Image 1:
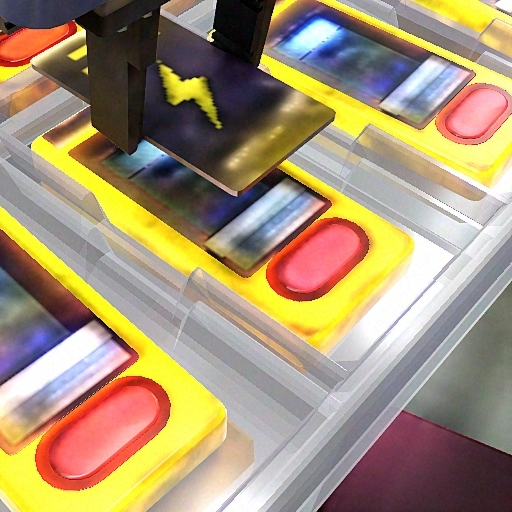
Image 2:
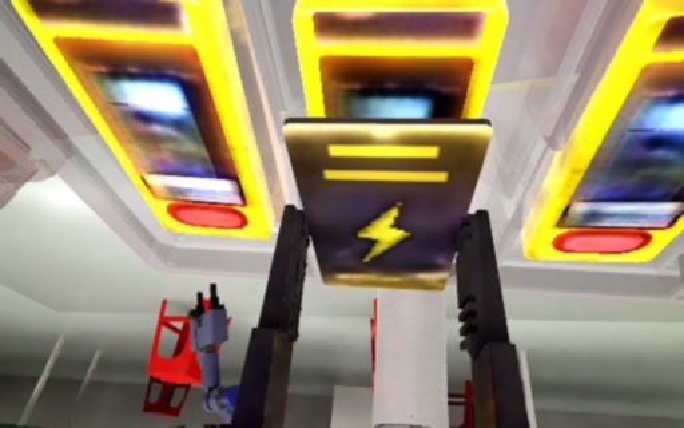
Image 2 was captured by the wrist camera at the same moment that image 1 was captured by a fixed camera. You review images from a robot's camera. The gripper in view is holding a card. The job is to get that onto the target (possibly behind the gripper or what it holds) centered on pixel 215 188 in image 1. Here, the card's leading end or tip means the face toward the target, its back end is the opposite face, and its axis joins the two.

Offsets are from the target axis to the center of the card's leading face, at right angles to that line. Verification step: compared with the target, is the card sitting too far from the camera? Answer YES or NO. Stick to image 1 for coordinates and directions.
YES
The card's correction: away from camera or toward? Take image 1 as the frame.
Toward the camera.
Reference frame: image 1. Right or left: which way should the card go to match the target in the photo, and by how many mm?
Right, 10.9 mm
